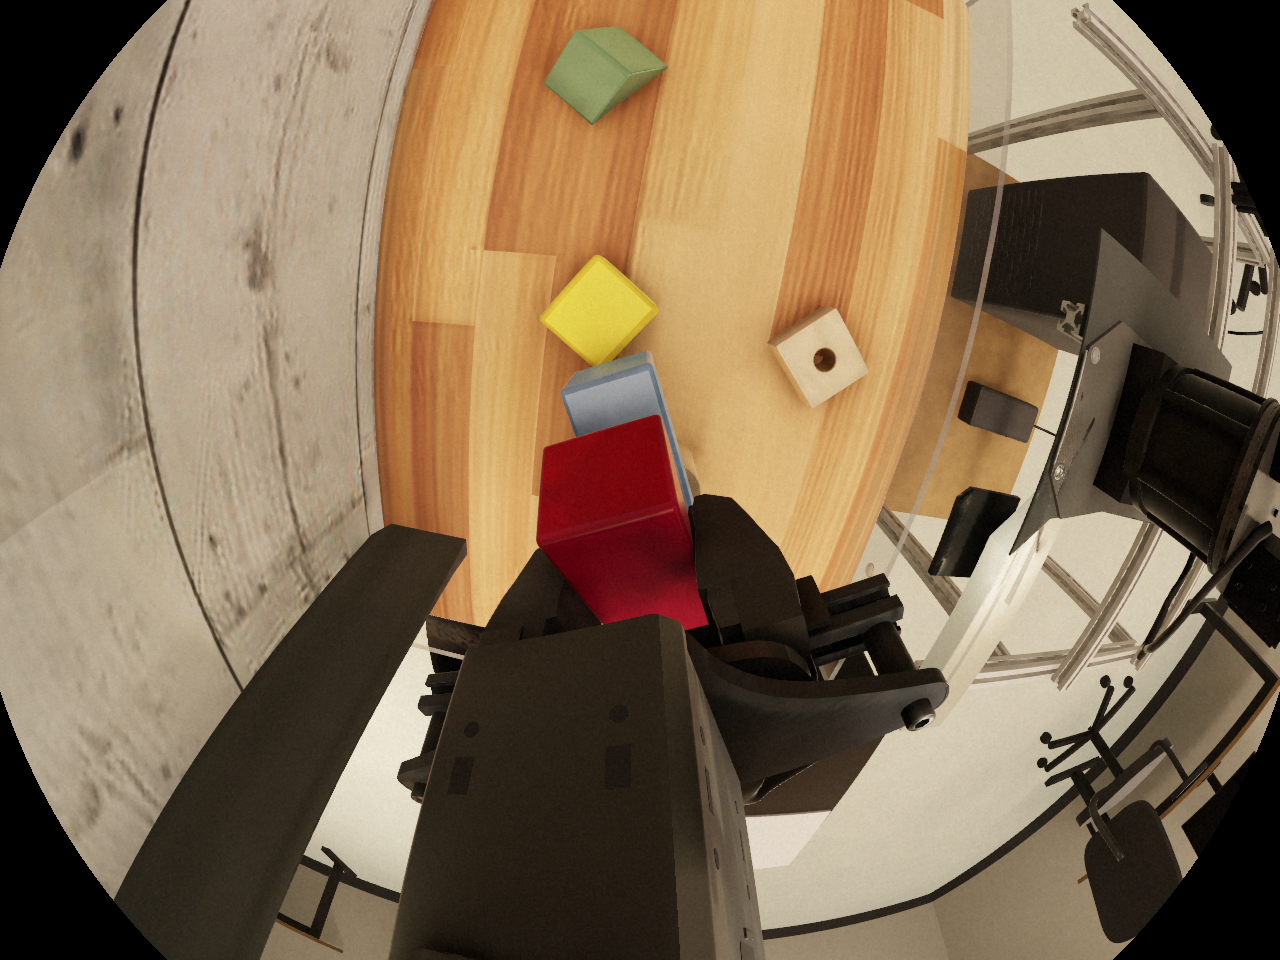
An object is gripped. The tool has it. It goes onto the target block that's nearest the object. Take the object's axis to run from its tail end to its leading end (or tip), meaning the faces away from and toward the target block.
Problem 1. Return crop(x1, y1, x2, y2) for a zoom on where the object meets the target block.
crop(380, 280, 820, 720)
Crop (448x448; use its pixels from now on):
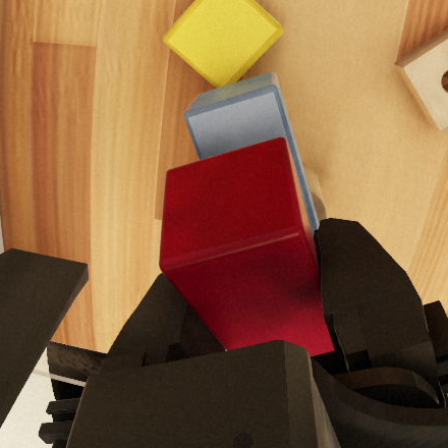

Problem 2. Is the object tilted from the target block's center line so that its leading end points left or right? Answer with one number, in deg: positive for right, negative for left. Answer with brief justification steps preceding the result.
Leading end at (260, 230)
20 mm back along its center line: (267, 292)
If it were straight, that would be at (258, 269)
The difference has a component of 10.1 px right
At about 4.17 px/mm, that's 10.1 / 4.17 = 2.4 mm
Its tail end leans asin(2.4 / 20) = 7° that way, so its leading end points left
Final answer: -7

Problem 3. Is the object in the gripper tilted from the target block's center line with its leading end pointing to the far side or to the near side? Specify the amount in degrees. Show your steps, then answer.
If it were straight, the object would be seen about 28° from end-on
It's seen about 50° from end-on
Its tail end leans 50 - 28 = 22° to the far side, so its leading end points to the near side
Final answer: Near side, 22°

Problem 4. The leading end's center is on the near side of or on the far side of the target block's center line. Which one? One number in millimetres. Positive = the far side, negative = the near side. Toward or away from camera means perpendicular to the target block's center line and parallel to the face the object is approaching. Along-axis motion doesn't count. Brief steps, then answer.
Leading end at (260, 230), target block at (259, 195)
Gap along the axis ≈ 12.4 mm
Pushed straight on, it lands at (260, 211)
Its miss has a component of 15.4 px to the far side
Scale that way ≈ 3.11 px/mm
Offset = 15.4 / 3.11 = 5.0 mm
Final answer: 5.0

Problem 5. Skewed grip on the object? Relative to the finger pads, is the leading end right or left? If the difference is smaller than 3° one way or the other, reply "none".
none

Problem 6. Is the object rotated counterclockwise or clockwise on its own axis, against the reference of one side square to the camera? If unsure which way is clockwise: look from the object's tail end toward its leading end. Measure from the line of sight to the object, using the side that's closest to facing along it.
Counterclockwise

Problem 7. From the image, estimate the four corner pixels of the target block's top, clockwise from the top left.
(180, 113), (276, 84), (329, 267), (245, 288)

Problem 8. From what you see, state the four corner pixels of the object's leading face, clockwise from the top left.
(164, 167), (284, 132), (330, 276), (243, 297)

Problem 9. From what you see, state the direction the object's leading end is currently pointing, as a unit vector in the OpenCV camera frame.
[-0.10, -0.72, 0.69]

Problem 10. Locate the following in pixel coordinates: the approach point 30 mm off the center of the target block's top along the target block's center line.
(257, 246)
